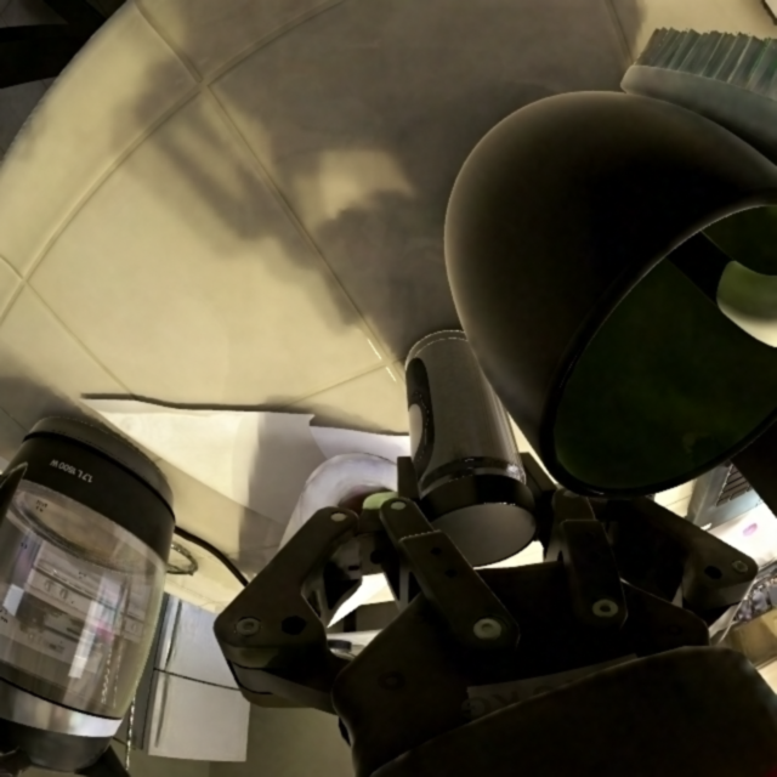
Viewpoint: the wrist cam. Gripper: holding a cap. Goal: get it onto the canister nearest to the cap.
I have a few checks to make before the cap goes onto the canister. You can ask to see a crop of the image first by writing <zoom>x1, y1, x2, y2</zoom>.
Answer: <zoom>400, 410, 580, 590</zoom>
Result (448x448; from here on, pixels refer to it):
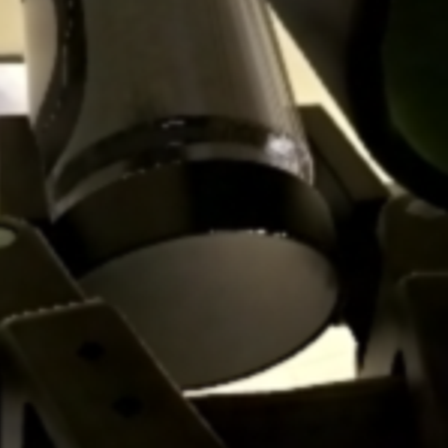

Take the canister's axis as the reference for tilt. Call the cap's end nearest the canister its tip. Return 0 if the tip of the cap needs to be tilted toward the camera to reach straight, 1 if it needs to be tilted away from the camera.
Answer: 0

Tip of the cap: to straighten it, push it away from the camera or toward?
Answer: Toward

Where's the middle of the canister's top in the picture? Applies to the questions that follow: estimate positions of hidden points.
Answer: (179, 216)

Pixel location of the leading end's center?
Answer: (184, 255)

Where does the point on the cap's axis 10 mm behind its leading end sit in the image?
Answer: (193, 312)

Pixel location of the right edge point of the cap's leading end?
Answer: (330, 225)

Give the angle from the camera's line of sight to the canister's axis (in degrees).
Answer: 60 deg

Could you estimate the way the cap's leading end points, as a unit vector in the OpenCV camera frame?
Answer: [0.00, -0.60, 0.80]

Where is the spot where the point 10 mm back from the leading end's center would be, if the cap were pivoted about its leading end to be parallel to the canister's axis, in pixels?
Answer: (193, 315)

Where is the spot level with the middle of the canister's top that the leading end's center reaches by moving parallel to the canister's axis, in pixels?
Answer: (178, 216)
